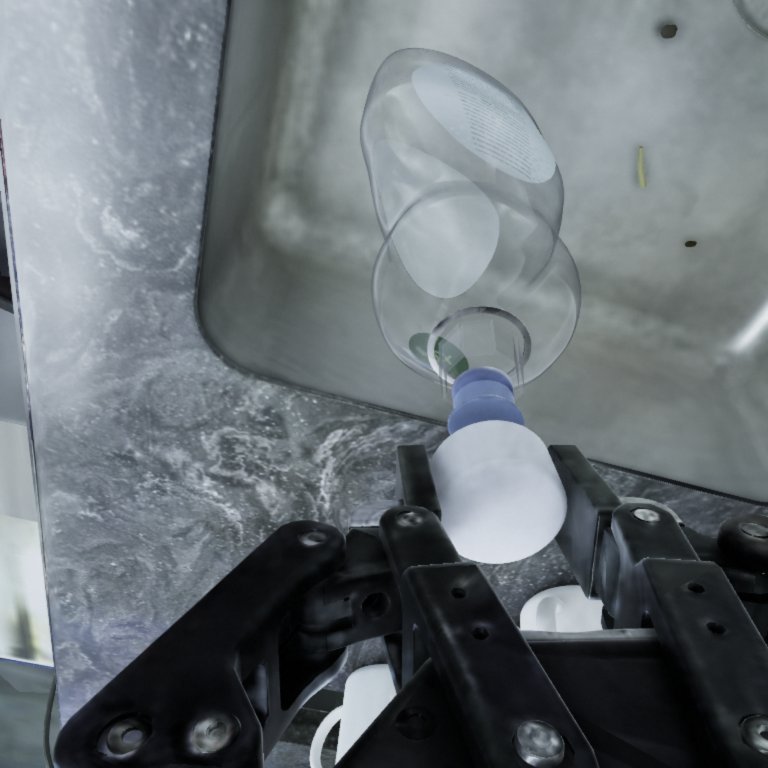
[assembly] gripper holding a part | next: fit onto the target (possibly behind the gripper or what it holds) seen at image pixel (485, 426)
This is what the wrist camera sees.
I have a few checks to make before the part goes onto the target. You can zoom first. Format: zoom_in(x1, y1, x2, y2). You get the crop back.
zoom_in(340, 340, 600, 600)
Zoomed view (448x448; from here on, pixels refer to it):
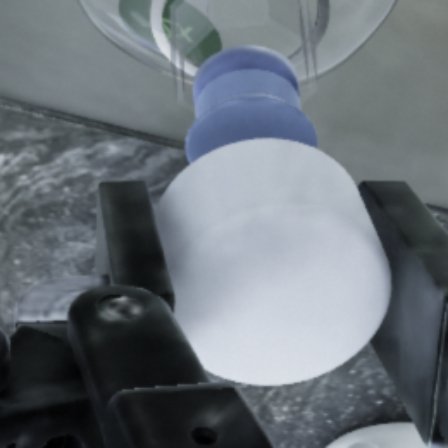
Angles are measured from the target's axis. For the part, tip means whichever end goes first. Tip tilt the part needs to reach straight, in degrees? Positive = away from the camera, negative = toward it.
-12.7°
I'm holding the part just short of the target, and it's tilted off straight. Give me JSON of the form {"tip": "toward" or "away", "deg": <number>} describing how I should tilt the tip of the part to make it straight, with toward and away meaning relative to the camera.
{"tip": "toward", "deg": 12.7}
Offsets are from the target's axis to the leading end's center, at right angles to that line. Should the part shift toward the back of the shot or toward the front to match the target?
Toward the front
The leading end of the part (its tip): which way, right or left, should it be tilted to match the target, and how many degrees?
Right, 7.1°
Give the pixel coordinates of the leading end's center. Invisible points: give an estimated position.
[257, 228]
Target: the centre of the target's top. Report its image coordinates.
[251, 148]
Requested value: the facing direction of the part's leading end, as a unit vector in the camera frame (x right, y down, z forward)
[-0.03, -0.46, 0.89]
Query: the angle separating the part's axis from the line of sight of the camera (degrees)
37.1
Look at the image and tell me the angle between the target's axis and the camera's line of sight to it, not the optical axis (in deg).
45.2
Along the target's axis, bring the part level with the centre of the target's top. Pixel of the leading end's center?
[251, 166]
